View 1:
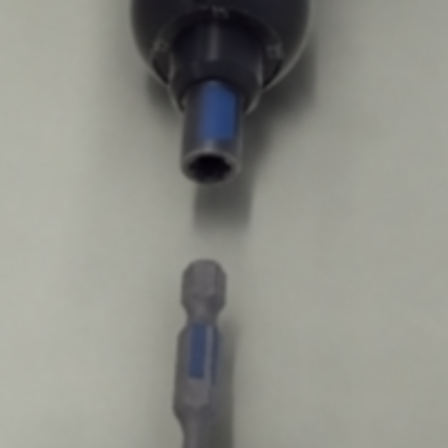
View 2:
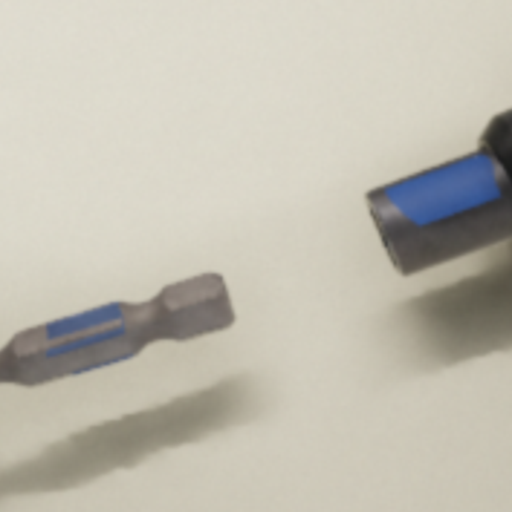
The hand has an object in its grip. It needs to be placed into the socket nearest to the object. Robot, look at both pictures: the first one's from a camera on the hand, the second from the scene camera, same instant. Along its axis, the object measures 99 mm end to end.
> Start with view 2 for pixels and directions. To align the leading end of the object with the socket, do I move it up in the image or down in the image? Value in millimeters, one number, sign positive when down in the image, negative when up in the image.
-0.6

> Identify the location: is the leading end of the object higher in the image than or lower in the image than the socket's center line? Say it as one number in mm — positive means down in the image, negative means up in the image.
0.6

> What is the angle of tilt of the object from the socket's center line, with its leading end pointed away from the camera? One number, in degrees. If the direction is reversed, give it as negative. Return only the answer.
4

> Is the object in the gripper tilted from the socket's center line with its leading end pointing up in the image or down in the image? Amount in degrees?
down, 3 deg

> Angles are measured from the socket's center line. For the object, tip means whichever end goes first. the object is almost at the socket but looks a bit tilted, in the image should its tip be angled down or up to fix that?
its tip should be angled up.

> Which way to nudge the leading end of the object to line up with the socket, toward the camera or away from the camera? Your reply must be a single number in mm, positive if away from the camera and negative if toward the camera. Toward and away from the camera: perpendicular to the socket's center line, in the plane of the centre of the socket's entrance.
-0.3

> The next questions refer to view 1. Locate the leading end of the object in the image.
[204, 268]

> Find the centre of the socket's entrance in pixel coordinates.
[209, 168]

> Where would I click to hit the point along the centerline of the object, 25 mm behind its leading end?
[196, 409]

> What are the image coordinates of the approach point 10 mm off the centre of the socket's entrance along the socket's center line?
[206, 218]

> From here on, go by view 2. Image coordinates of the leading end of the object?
[228, 297]

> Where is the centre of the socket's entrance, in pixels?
[382, 235]

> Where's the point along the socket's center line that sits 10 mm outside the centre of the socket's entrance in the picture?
[299, 265]

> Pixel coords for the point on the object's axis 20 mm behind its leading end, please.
[68, 346]

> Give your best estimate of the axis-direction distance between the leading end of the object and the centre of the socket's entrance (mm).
19.1 mm

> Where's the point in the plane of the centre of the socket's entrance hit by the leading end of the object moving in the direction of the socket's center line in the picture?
[384, 240]

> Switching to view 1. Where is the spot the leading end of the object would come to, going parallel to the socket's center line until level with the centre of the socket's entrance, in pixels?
[211, 170]
